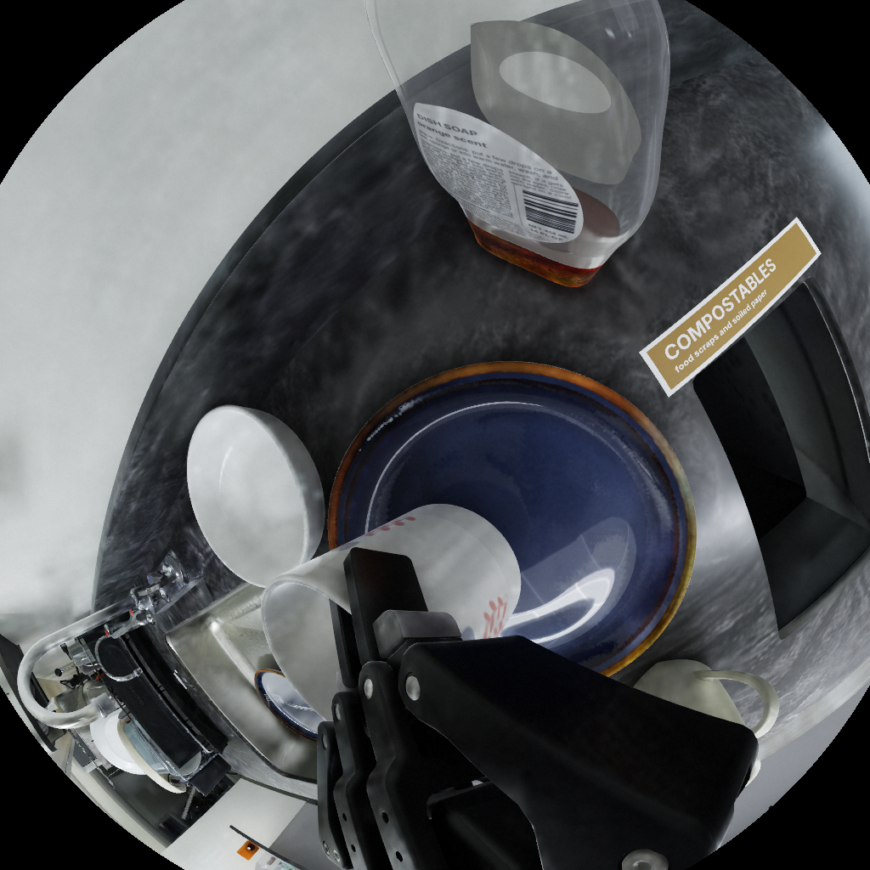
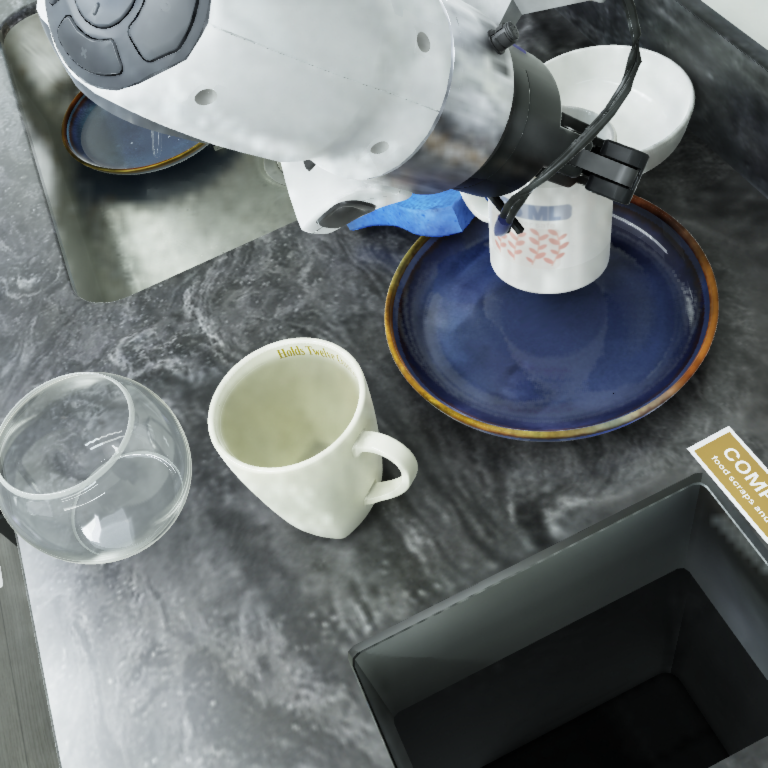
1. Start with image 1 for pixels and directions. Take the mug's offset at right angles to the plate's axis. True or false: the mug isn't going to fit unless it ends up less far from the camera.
True
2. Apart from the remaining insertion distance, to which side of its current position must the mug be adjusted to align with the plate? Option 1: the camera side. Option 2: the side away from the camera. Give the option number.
1
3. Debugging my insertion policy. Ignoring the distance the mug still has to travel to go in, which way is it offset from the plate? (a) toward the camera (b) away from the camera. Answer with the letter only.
b
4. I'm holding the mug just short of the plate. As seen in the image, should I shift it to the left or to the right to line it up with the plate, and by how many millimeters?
To the right, 25 mm
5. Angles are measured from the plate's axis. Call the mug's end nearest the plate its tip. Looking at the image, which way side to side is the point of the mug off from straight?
Right
